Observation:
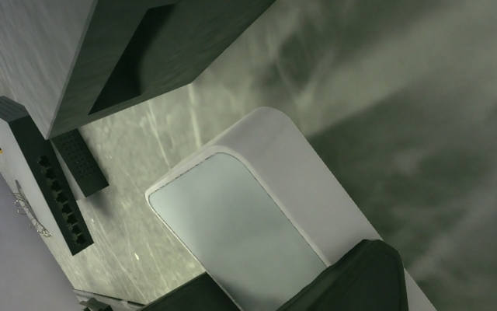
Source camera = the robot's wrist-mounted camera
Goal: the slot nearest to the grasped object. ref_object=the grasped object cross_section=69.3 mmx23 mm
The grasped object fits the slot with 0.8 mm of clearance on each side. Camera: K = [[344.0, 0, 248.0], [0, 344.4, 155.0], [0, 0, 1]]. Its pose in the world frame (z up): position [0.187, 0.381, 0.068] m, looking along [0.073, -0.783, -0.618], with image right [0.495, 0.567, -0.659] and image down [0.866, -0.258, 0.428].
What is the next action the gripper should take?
Tilt the grasped object's rear end 9° left and 3° toward the camera, pivoting on its leading end. Then guide it straight in.

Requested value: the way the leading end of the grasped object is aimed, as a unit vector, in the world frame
[-0.98, -0.04, 0.17]

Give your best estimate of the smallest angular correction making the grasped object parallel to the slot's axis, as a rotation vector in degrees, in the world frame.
[0, -10, -2]
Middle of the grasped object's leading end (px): [194, 152]
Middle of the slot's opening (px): [143, 65]
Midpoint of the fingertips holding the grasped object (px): [279, 246]
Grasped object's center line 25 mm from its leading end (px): [240, 207]
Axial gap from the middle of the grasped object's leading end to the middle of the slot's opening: 33.7 mm
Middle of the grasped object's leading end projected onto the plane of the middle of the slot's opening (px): [143, 64]
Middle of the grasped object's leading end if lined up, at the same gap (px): [194, 152]
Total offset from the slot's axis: 0.4 mm
